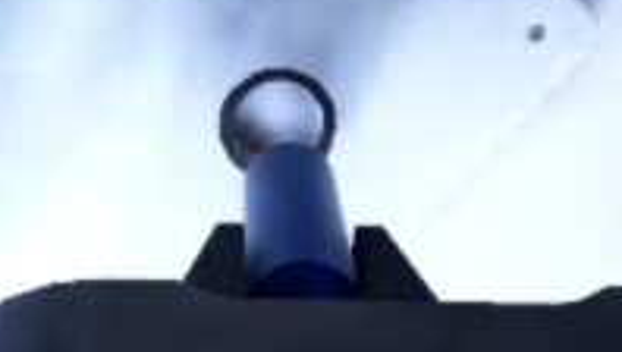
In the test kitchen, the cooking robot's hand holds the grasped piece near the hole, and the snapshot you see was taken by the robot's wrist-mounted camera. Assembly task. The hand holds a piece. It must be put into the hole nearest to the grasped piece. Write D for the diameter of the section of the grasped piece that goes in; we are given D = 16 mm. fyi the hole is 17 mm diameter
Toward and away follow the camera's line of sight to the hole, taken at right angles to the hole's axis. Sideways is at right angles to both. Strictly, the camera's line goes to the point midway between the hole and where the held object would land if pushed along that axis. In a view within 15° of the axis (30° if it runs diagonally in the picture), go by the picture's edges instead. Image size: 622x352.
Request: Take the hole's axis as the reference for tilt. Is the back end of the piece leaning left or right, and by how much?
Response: Left, 7°
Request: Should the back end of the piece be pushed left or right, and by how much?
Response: Right, 7°
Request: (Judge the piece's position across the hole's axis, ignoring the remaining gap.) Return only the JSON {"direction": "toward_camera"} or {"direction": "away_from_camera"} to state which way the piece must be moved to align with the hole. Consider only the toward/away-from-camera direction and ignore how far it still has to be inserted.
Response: {"direction": "toward_camera"}
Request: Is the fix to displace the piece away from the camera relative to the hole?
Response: No
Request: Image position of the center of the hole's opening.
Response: x=278, y=125
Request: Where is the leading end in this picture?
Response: x=289, y=185
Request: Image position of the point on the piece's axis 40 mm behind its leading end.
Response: x=298, y=286
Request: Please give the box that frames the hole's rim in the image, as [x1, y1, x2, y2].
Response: [232, 80, 323, 169]
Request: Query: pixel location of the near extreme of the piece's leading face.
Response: x=270, y=145
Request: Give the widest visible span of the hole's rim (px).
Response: 92 px
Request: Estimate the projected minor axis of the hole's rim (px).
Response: 87 px
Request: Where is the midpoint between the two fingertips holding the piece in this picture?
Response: x=287, y=250
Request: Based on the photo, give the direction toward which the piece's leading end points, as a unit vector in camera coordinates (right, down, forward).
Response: [0.00, -0.25, 0.97]
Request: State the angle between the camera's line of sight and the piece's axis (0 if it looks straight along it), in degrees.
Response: 20°
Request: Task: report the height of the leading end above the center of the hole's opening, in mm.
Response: 16.4 mm
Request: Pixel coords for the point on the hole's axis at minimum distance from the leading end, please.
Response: x=291, y=151
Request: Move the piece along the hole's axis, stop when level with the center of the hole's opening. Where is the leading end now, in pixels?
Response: x=276, y=156
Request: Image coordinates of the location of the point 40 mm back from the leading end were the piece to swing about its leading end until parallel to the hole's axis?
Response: x=331, y=279
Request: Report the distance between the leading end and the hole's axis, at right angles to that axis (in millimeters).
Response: 6.1 mm
